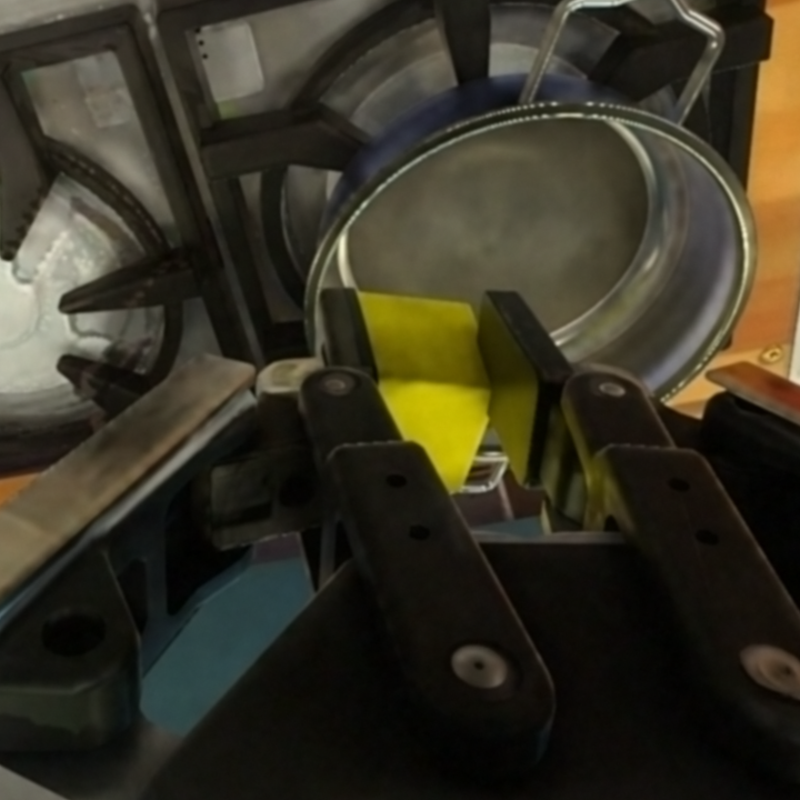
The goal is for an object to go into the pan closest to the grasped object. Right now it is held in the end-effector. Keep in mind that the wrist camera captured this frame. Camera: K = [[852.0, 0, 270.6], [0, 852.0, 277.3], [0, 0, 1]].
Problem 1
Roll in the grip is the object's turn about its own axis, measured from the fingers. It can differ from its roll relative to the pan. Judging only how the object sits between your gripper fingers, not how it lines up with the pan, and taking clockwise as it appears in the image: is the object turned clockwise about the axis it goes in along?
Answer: Yes
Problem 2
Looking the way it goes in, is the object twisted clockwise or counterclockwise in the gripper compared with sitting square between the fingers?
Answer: It's twisted clockwise in the gripper.
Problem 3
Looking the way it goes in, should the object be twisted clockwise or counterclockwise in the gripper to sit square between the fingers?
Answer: It should be twisted counterclockwise in the gripper.
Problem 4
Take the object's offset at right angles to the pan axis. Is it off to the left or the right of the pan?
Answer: left
